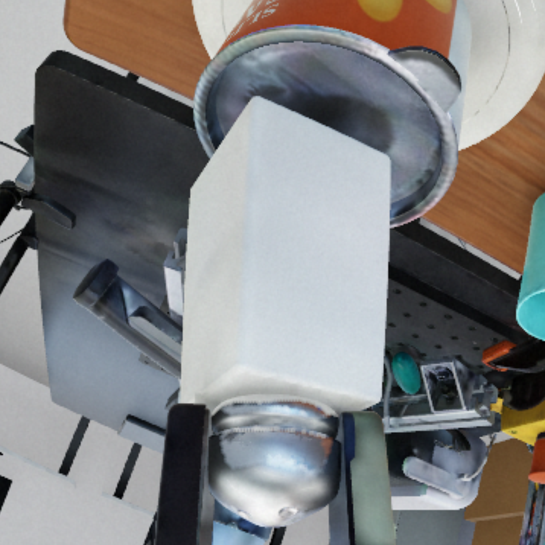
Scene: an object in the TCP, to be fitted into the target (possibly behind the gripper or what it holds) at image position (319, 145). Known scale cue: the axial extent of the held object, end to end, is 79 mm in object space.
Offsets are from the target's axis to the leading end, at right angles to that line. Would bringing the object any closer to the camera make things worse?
No
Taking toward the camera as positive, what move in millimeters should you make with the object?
4.7 mm
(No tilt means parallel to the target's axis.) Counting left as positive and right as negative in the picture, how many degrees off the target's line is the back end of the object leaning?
-14°
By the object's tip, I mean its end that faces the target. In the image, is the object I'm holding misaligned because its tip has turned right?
No
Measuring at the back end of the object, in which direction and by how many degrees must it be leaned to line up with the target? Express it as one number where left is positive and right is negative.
+14°
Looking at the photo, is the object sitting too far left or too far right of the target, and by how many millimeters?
Too far left, 5.0 mm
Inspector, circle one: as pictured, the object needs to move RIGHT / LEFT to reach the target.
Right
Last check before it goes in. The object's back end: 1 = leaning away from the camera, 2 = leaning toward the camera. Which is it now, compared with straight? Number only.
2
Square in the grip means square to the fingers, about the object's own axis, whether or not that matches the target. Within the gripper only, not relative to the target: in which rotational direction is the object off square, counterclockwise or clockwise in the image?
Clockwise
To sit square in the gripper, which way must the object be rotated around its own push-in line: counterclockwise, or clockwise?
It must be rotated counterclockwise, by 25 degrees.
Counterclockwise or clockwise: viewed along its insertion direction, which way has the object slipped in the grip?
It has slipped clockwise in the grip.
